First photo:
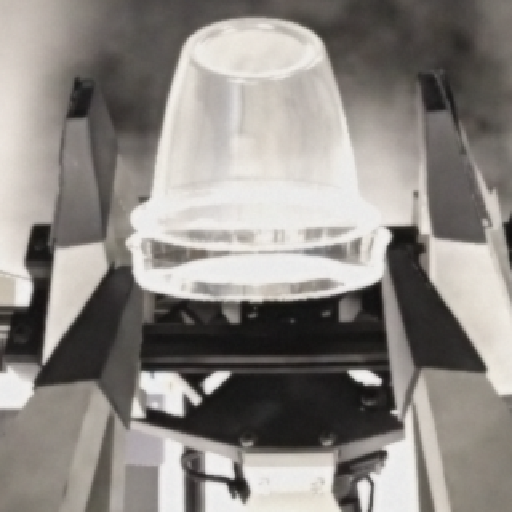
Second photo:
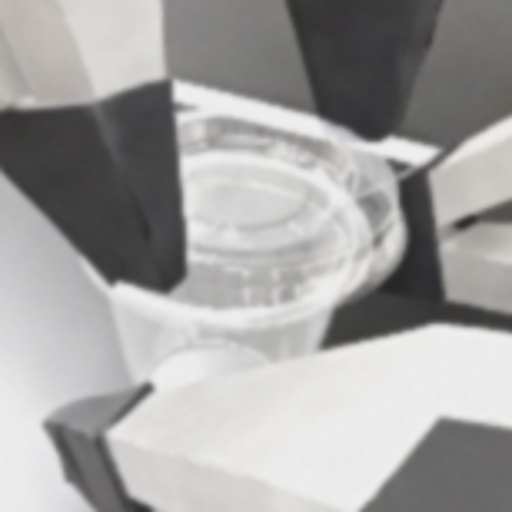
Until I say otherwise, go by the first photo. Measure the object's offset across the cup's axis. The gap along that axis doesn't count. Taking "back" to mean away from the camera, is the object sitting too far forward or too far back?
too far back
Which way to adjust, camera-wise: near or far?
Near.
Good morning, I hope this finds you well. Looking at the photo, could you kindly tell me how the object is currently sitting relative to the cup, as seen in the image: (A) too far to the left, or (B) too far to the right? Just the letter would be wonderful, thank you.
B
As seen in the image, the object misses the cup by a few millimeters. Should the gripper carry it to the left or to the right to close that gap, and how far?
To the left, 1 mm
